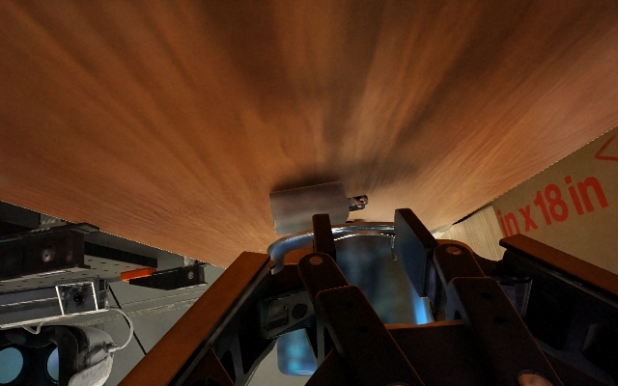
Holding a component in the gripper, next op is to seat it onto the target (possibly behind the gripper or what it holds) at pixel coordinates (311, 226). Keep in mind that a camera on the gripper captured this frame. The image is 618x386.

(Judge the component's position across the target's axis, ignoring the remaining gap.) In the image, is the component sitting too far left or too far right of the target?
Right

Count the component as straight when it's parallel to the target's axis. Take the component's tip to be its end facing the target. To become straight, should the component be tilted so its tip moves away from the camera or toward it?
It should be tilted so its tip moves toward the camera.

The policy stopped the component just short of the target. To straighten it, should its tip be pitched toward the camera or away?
Its tip should be pitched toward the camera.

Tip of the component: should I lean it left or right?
Left.

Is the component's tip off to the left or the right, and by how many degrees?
The right, 5.3°

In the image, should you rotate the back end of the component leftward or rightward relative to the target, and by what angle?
Rightward, 5.3°
